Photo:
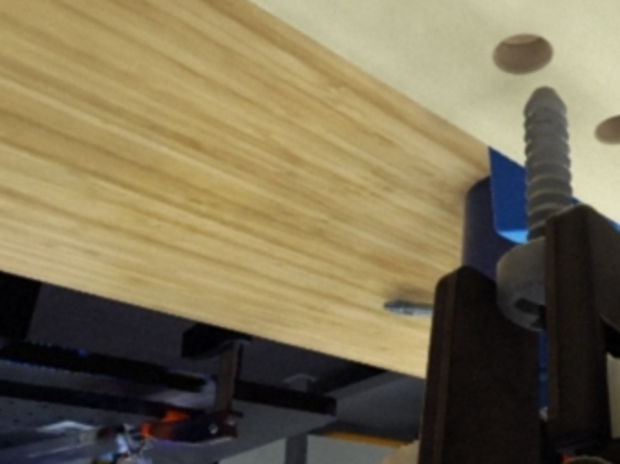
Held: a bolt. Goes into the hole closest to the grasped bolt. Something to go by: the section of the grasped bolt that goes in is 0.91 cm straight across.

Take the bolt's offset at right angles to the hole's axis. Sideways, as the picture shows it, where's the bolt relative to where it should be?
Too far right
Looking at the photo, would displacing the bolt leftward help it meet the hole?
Yes
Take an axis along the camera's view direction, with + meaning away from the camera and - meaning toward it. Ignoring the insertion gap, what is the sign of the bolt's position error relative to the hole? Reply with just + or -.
+
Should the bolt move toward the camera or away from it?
toward
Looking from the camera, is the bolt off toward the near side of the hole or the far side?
Far side
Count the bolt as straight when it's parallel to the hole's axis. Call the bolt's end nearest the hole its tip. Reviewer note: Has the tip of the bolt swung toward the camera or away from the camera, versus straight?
The tip has swung 7° away from the camera.
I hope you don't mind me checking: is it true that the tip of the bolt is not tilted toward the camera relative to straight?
Yes
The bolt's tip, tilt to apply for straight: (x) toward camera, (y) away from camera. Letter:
x
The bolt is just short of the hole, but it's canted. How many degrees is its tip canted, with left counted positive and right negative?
-4°
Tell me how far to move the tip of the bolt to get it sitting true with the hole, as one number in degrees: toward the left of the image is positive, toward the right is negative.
4°
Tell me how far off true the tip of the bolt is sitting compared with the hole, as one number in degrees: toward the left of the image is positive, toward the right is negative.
-4°
